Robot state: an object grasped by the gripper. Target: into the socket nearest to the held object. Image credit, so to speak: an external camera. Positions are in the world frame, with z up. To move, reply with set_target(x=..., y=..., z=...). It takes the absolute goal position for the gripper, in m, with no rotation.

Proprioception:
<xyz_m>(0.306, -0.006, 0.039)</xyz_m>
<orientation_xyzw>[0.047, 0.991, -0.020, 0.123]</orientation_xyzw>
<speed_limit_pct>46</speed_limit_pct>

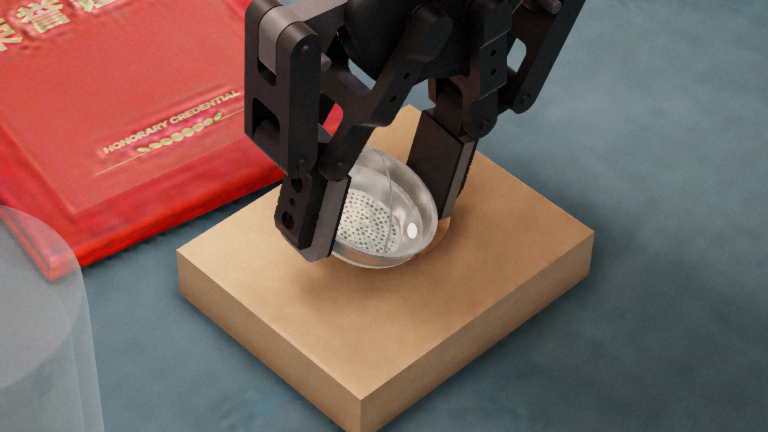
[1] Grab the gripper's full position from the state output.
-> (0.306, -0.006, 0.039)
